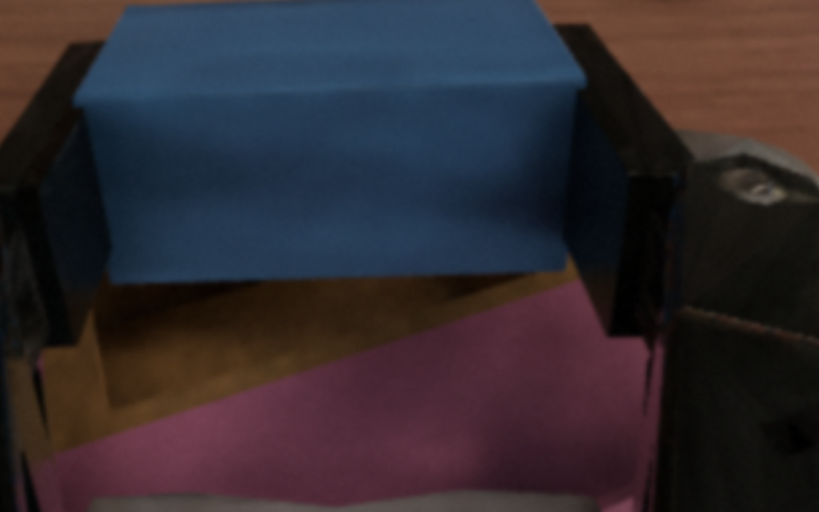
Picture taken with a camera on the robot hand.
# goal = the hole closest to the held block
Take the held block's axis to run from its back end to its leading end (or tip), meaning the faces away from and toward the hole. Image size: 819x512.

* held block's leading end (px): [333, 212]
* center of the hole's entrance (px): [300, 260]
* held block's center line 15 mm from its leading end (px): [328, 123]
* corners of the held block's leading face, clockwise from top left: [150, 163], [516, 150], [568, 274], [108, 287]
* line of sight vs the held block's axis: 53°
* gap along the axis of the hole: 10.6 mm
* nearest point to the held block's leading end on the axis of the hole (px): [296, 204]
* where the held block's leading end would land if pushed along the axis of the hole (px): [335, 269]
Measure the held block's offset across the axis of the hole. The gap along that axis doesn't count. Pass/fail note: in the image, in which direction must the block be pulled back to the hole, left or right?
Left
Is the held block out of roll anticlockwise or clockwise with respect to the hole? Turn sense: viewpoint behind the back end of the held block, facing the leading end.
clockwise
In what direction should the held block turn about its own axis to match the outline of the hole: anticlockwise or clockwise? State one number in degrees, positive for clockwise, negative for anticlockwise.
-22
